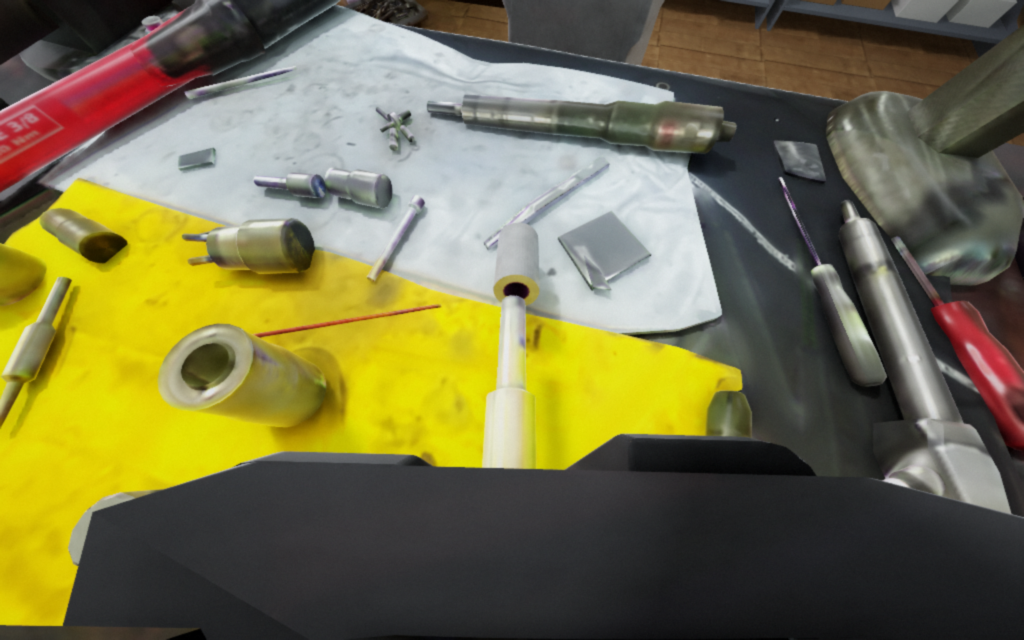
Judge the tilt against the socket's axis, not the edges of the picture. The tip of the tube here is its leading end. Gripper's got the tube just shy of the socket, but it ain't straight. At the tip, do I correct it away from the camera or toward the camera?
Away
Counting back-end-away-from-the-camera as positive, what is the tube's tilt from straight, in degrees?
9 degrees
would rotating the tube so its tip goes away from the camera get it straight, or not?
yes
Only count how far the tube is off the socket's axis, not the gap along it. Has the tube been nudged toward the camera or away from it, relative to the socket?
Toward it
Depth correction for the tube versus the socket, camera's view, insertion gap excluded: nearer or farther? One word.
farther
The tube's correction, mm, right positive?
1.1 mm
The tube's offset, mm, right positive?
-1.1 mm
